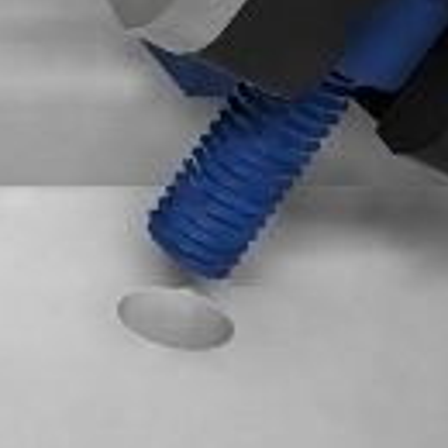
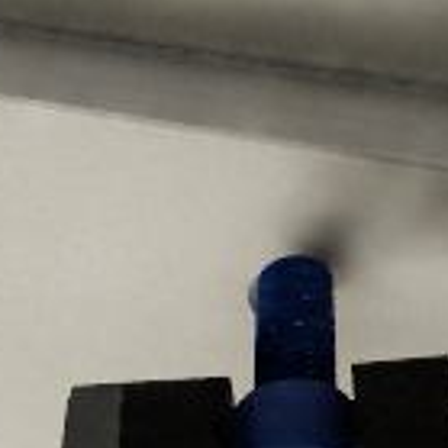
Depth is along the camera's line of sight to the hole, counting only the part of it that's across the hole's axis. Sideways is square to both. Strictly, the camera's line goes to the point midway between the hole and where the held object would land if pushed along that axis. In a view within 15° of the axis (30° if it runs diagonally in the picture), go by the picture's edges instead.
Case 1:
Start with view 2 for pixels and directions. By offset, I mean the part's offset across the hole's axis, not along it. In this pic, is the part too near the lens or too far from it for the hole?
Too near
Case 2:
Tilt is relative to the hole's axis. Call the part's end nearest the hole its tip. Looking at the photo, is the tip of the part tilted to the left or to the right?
To the left.
